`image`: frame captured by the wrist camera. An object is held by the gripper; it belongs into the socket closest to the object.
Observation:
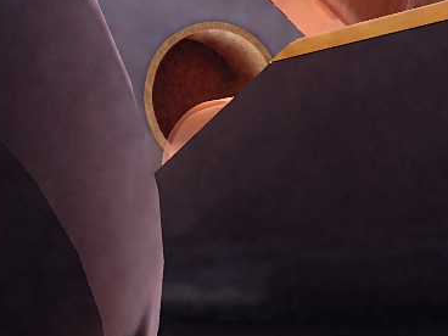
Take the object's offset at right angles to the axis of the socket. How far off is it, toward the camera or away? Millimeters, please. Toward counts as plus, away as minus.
+8 mm

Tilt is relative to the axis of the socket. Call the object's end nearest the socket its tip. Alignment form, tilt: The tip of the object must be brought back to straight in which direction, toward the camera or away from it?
The tip must be brought back 9° away from the camera.

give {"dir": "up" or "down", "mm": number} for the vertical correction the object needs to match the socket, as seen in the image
{"dir": "up", "mm": 15}
